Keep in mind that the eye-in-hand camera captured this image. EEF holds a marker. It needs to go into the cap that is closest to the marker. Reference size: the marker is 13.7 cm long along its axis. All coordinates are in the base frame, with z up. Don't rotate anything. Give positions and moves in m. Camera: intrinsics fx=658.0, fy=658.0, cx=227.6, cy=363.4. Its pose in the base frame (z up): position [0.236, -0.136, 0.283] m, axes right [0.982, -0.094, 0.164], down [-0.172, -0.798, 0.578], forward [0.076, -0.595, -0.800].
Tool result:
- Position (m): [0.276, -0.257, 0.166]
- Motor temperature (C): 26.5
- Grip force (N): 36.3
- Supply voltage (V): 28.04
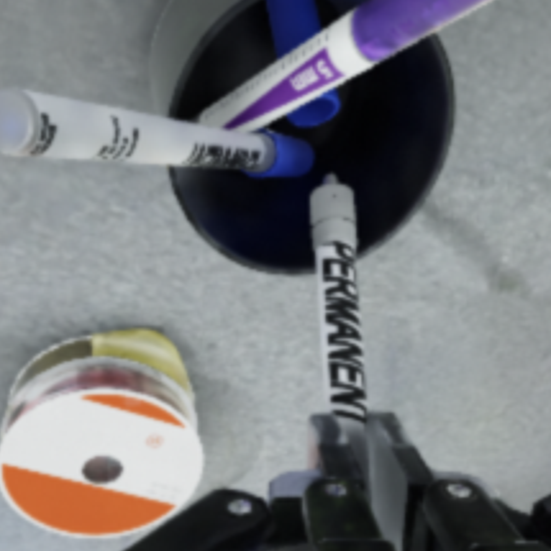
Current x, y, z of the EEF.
[0.276, -0.257, 0.166]

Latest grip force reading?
36.3 N

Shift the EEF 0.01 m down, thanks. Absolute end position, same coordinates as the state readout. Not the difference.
[0.276, -0.257, 0.156]
